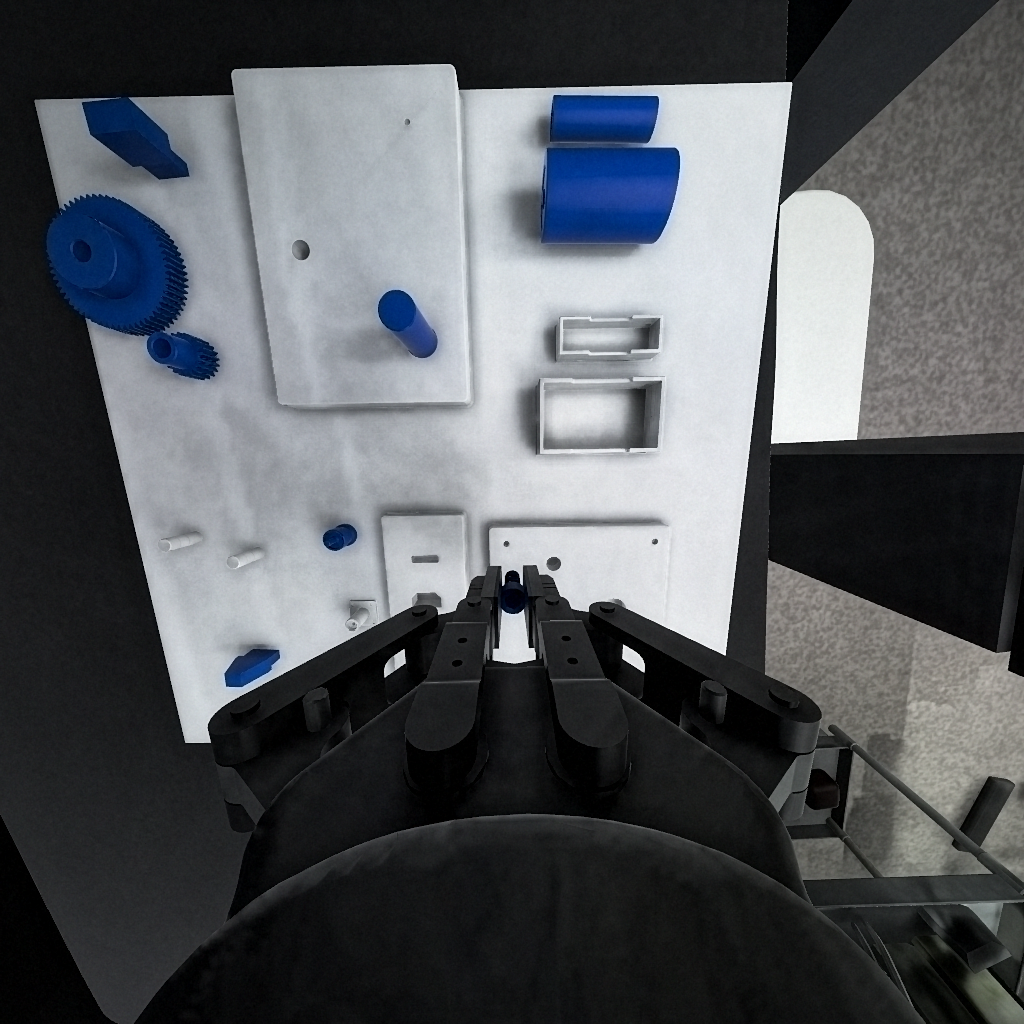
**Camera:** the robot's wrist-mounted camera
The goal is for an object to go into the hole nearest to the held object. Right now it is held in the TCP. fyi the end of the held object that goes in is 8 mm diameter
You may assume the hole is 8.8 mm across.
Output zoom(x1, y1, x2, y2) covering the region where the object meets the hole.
zoom(440, 500, 590, 650)
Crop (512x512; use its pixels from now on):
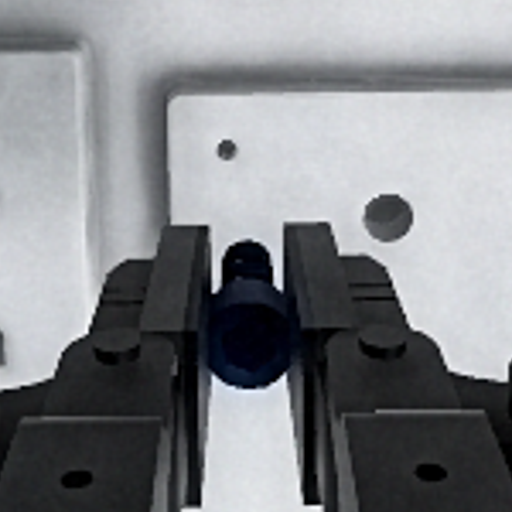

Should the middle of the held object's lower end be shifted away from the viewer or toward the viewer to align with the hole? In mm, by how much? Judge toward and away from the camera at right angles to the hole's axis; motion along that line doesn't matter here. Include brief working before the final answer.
Leading end at (246, 263), hole at (387, 218)
Gap along the axis ≈ 25.8 mm
Pushed straight in, it lands at (247, 209)
Its miss has a component of 33.5 px toward the viewer
Scale that way ≈ 5.28 px/mm
Offset = 33.5 / 5.28 = 6.3 mm
So: away, 6.3 mm
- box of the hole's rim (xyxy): [363, 194, 412, 241]
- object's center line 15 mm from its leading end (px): (247, 304)
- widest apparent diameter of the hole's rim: 50 px
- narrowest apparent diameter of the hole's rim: 46 px
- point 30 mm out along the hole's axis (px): (412, 284)
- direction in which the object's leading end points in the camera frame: [-0.01, -0.18, 0.98]
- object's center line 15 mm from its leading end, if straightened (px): (246, 304)
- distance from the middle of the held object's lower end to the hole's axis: 25.5 mm
